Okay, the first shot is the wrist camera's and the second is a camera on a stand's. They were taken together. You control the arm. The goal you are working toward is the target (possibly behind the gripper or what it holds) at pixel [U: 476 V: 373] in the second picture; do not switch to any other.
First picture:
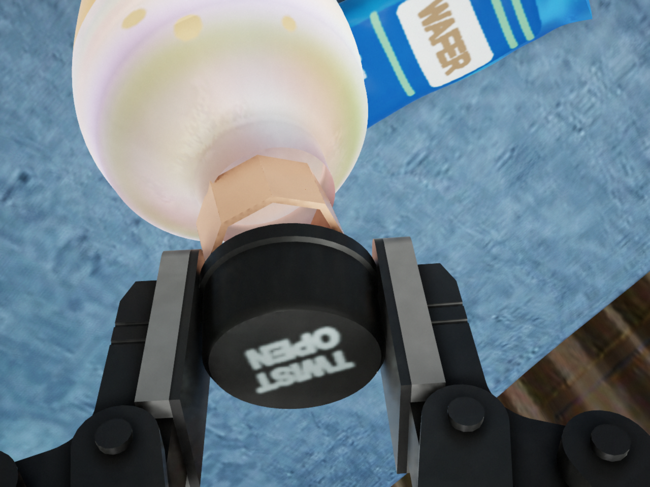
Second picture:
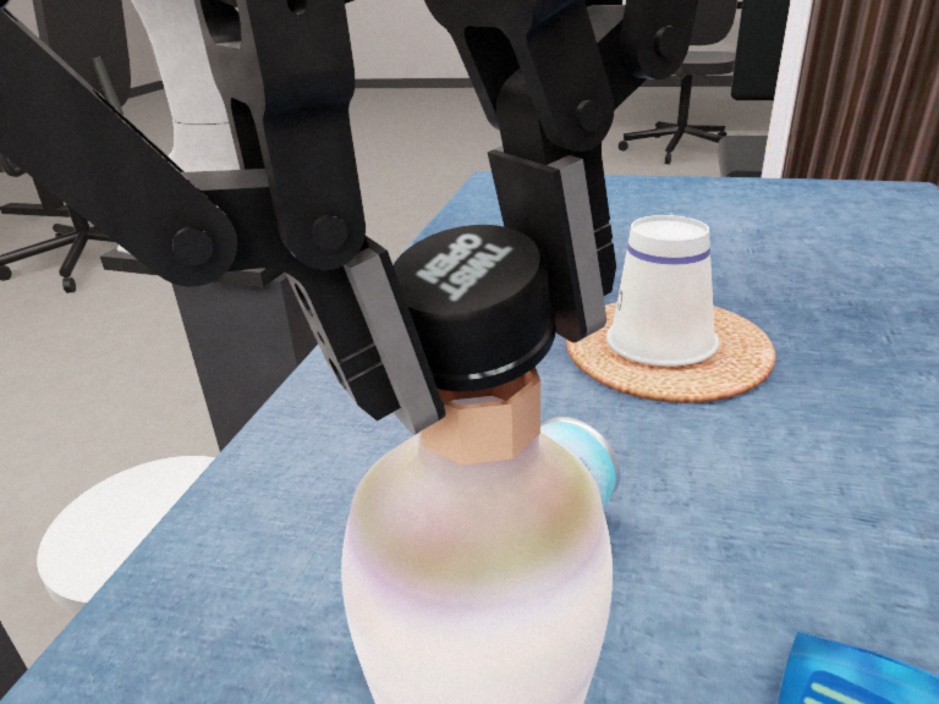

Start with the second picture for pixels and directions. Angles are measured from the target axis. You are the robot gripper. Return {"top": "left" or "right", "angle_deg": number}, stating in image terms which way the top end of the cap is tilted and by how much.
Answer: {"top": "left", "angle_deg": 7}

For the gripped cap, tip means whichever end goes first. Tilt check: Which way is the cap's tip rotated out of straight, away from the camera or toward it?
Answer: The tip is rotated 11° away from the camera.
